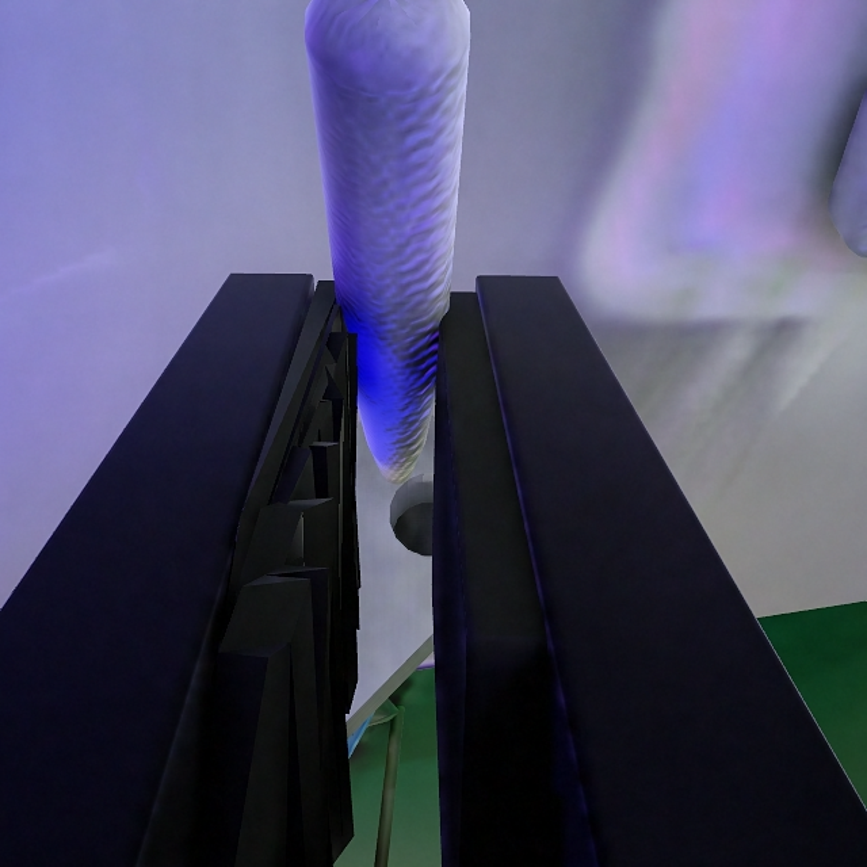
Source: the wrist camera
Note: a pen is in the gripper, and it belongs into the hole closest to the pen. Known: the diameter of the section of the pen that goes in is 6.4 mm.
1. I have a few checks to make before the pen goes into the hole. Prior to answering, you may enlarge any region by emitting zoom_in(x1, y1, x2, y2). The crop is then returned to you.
zoom_in(190, 320, 510, 640)
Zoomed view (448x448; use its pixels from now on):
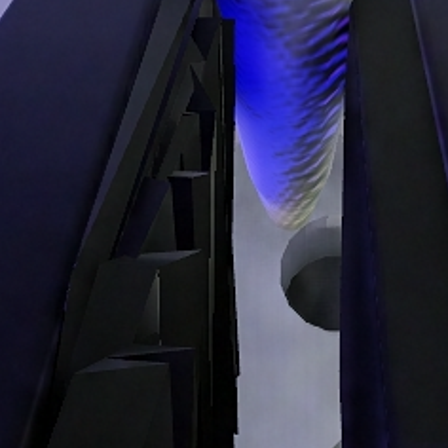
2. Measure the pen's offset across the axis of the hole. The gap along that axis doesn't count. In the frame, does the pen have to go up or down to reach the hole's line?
It has to go down in the frame.
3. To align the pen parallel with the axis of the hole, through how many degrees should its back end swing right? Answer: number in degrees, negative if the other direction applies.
-0.4
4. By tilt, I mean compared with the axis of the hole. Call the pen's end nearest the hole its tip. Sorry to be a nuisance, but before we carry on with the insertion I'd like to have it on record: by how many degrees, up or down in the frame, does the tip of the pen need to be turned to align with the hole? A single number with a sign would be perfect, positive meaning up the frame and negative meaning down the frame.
+7.6°
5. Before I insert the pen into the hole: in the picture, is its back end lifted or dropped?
Lifted
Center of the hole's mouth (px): (339, 272)
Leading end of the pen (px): (290, 212)
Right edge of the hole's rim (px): (399, 272)
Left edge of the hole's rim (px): (279, 272)
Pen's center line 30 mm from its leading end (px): (287, 16)
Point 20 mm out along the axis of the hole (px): (346, 211)
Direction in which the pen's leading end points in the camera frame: [-0.03, 0.39, 0.92]
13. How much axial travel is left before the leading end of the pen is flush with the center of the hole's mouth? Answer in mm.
Hard to tell when looking along the axis: about 0 to 11 mm. A side view would help.
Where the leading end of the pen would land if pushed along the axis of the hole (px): (291, 224)
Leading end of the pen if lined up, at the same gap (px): (340, 262)
